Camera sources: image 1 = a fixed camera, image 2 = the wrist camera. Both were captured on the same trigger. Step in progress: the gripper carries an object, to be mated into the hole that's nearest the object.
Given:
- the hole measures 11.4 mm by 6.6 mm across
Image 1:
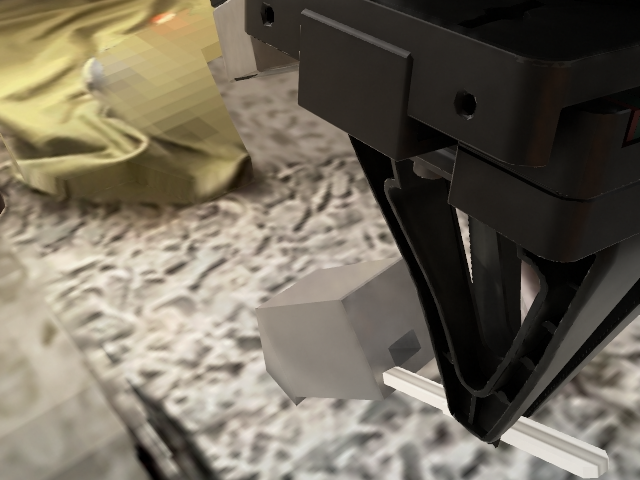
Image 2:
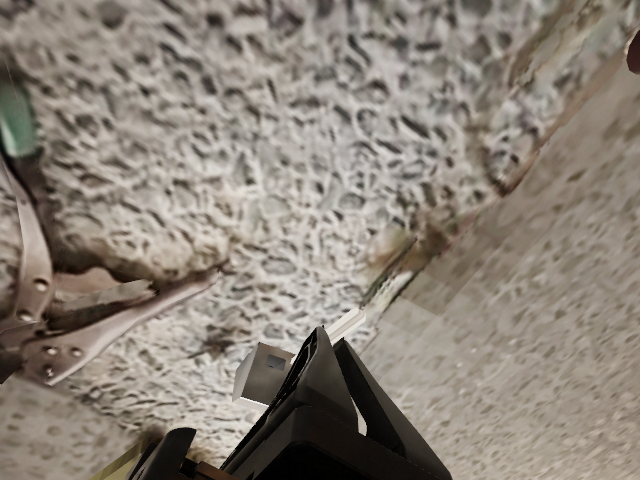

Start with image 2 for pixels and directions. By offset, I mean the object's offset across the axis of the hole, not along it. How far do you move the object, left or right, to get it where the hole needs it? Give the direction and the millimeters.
10.7 mm left
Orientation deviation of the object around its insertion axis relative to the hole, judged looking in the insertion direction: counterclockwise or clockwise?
clockwise
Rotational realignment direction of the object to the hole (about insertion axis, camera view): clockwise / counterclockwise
counterclockwise
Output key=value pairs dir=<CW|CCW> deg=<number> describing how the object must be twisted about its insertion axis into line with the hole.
dir=CCW deg=7
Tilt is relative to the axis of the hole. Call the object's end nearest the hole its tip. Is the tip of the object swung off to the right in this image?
No.
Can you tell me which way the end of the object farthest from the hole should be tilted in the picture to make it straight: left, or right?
Left
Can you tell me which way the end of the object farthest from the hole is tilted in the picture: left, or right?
Right
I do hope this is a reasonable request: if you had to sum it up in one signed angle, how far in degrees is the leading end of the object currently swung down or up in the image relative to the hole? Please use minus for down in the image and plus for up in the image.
-11°
